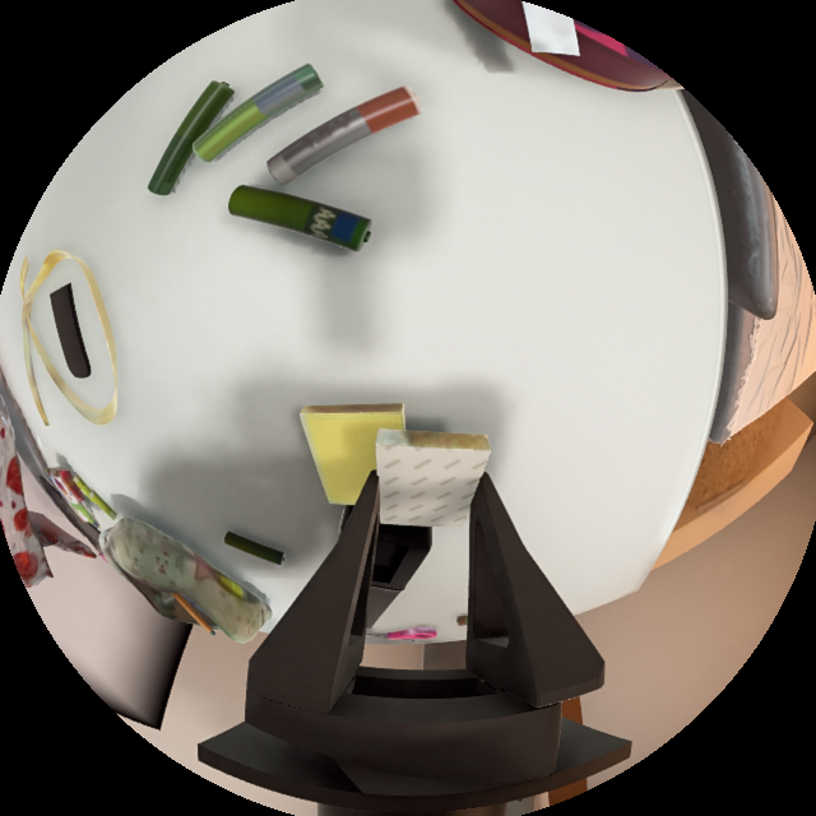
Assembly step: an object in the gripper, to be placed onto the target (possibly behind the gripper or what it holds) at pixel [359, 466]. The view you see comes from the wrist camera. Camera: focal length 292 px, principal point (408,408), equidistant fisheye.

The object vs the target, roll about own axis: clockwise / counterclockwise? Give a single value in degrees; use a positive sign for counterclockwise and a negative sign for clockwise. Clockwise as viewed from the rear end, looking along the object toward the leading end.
-6

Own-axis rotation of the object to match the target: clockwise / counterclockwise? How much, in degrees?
6 deg counterclockwise

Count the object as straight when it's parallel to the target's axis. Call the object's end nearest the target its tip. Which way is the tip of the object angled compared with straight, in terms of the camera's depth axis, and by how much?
Toward the camera, 6°

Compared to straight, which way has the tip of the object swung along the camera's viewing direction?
Toward the camera

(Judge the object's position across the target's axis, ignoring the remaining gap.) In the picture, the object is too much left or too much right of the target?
Too much right

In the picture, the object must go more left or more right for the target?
More left

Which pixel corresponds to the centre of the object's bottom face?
(427,478)

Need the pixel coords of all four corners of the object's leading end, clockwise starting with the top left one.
(378,427), (487,434), (461,512), (381,509)

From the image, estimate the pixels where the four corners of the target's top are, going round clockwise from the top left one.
(298,415), (402,413), (410,505), (329,503)

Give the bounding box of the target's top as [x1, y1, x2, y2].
[298, 413, 410, 505]

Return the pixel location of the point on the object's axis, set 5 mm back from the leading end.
(427,488)

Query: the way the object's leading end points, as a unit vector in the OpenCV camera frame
[0.04, -0.62, 0.78]

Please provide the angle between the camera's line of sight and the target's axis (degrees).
46

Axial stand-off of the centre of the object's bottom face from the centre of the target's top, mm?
3.7 mm

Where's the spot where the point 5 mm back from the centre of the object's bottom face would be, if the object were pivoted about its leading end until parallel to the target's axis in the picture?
(427,487)

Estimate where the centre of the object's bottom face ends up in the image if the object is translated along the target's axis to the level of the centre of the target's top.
(427,471)

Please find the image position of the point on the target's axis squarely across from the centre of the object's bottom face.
(357,472)
